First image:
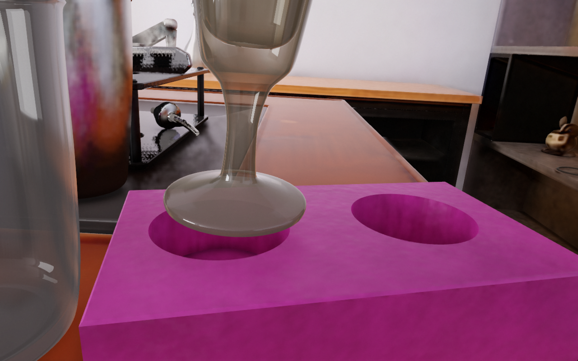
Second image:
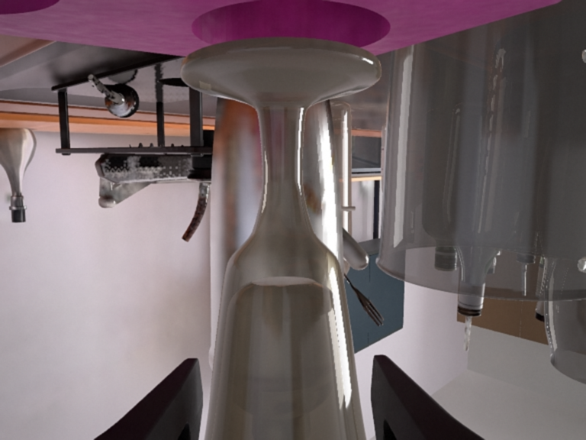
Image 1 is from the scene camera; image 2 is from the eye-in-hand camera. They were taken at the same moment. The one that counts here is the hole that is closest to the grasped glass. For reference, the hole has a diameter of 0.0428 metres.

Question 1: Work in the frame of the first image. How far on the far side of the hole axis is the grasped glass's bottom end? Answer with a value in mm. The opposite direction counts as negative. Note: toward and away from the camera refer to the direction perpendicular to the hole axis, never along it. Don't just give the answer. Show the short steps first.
The first image: leading end at (236, 201), hole at (221, 225)
The second image: leading end at (281, 70), hole at (290, 33)
Let g be the gap along the axis, d the offset away from the first image's camera, and s the offset to the right in the first image
s ≈ 4.5 mm
In the first image it looks 6.8 mm out along the axis: 0.9 g + 0.43 d - 0.01 s = 6.8
In the second image it looks -2.1 mm across the axis (right is positive): -0.61 d - 0.79 s = -2.1
Solving: g = 8.7 mm, d = -2.4 mm
Answer: -2.4

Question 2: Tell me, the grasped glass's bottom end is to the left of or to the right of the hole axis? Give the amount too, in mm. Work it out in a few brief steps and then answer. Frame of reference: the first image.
Leading end at (236, 201), hole at (221, 225)
Gap along the axis ≈ 8.7 mm
Pushed straight in, it lands at (235, 228)
Its miss has a component of 14.7 px to the right
Scale that way ≈ 3.28 px/mm
Offset = 14.7 / 3.28 = 4.5 mm
Answer: right, 4.5 mm

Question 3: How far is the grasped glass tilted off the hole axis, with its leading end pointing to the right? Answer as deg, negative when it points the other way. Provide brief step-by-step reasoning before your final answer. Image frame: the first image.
Leading end at (236, 201)
50 mm back along its center line: (247, 23)
If it were straight, that would be at (239, 23)
The difference has a component of 7.6 px to the right
At about 3.93 px/mm, that's 7.6 / 3.93 = 1.9 mm
Its rear end leans asin(1.9 / 50) = 2° that way, so its leading end points to the left
Answer: -2

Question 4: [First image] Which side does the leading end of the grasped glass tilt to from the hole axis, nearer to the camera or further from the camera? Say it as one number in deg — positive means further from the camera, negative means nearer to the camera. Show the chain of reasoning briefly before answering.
If it were straight, the grasped glass would be seen about 68° from end-on
It's seen about 64° from end-on
Its rear end leans 68 - 64 = 4° nearer to the camera, so its leading end points further from the camera
Answer: 4
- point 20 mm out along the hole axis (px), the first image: (221, 163)
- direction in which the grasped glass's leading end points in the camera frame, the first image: [-0.10, 0.92, 0.37]
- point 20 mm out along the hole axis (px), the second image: (291, 126)
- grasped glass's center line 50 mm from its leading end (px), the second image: (284, 303)
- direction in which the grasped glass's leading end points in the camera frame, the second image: [-0.01, -1.00, -0.06]
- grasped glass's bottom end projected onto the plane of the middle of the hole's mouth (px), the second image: (280, 27)
